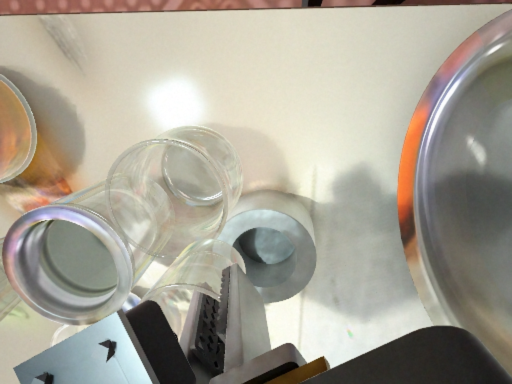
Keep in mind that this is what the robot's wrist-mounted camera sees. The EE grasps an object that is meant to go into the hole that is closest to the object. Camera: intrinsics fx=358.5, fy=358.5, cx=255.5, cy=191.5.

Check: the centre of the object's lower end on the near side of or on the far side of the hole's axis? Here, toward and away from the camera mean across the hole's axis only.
near side
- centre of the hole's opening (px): (263, 258)
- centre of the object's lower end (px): (212, 268)
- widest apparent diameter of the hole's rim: 67 px
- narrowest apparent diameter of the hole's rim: 60 px
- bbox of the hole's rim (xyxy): [230, 227, 297, 287]
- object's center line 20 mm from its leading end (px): (204, 287)
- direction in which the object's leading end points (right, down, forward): [0.07, -0.30, 0.95]
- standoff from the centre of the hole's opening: 39.2 mm
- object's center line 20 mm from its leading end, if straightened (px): (203, 287)
